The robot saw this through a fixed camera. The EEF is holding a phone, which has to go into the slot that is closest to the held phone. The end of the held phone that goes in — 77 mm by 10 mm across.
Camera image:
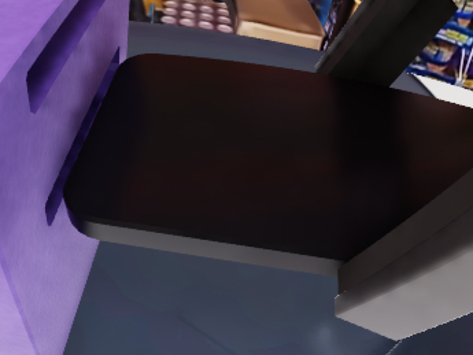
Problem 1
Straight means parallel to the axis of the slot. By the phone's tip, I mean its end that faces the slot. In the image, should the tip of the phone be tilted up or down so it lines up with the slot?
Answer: up

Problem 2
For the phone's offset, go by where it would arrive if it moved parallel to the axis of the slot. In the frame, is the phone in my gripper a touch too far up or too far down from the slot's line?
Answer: down

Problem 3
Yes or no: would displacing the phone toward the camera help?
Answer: No

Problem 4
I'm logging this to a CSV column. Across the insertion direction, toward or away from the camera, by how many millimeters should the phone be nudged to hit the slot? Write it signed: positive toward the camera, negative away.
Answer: -3

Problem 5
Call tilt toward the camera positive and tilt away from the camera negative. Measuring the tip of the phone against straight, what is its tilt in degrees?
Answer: -5°
